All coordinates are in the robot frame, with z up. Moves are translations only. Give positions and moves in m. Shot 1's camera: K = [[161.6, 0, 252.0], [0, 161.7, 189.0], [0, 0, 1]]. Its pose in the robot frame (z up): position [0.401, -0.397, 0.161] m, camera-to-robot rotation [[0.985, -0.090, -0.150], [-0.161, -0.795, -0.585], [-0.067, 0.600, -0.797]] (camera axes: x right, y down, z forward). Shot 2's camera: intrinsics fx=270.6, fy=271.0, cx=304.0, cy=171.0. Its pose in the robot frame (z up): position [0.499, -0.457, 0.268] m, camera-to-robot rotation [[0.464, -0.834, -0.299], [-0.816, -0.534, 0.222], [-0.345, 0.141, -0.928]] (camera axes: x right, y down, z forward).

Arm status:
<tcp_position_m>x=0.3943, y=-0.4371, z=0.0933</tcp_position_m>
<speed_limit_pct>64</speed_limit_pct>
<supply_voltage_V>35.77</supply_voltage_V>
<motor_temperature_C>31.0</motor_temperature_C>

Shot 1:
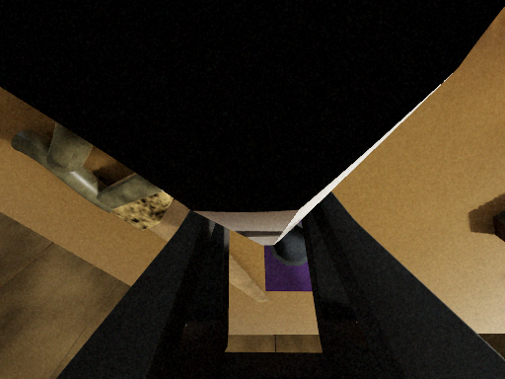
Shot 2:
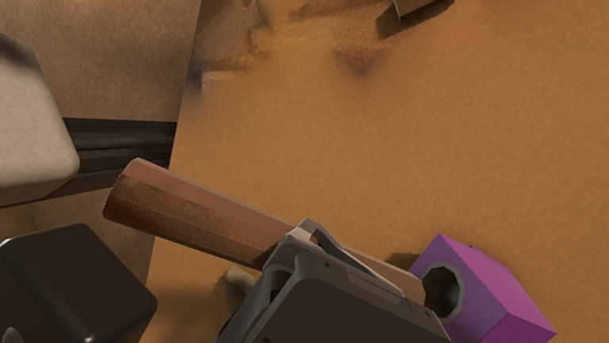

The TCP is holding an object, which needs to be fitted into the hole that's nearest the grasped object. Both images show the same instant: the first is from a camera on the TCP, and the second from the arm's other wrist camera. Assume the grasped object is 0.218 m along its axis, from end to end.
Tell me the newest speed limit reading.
64%

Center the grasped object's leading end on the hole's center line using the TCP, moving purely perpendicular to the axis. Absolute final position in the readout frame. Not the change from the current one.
x=0.4175, y=-0.4433, z=0.1060
